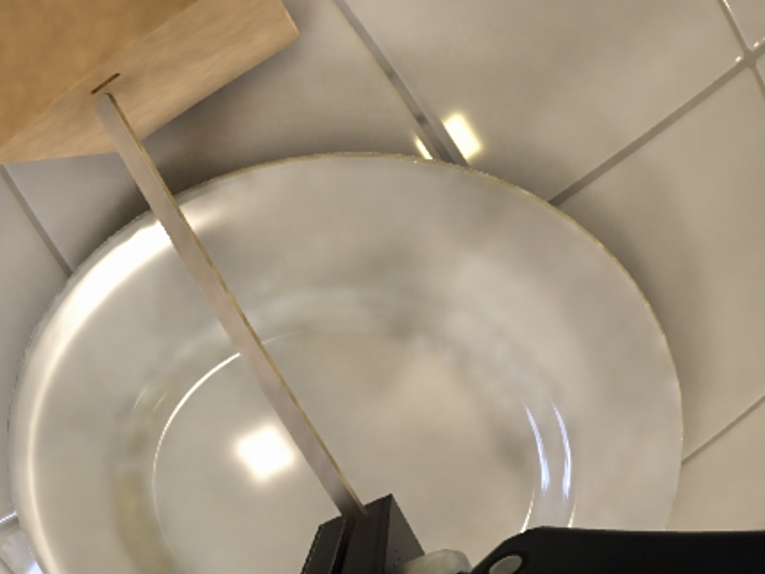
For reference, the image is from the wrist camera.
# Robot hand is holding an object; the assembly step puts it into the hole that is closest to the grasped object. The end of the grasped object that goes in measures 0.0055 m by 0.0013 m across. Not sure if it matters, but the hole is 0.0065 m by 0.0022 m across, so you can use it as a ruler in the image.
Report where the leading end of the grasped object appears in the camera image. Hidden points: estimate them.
(101, 100)
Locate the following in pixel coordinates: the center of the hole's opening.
(104, 83)
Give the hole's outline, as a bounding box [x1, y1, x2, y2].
[87, 72, 121, 94]
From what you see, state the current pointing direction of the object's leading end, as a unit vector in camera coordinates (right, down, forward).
[-0.52, -0.86, 0.01]
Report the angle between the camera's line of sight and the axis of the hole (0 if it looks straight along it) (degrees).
73
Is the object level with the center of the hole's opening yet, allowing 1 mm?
Yes
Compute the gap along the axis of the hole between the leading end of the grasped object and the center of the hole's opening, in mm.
0.9
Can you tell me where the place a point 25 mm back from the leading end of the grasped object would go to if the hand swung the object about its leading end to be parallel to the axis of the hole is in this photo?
(169, 215)
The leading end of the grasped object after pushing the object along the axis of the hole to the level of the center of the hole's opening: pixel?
(99, 96)
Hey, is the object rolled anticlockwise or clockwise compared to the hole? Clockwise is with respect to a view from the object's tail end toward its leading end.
Anticlockwise
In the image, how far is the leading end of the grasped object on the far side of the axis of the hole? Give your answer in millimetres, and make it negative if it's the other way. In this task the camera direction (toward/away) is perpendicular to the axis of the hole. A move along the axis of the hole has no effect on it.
5.2
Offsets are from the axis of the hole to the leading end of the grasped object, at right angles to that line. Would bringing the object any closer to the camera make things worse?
No
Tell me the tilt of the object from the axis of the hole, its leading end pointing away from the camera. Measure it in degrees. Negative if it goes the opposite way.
6
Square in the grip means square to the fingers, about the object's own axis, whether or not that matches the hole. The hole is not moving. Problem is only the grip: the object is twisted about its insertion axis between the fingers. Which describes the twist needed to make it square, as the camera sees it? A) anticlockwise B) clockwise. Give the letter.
B
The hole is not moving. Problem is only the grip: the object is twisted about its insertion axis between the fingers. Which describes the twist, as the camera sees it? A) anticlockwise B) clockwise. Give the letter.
A
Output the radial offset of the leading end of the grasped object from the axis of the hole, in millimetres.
5.5
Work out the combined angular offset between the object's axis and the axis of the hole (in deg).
7
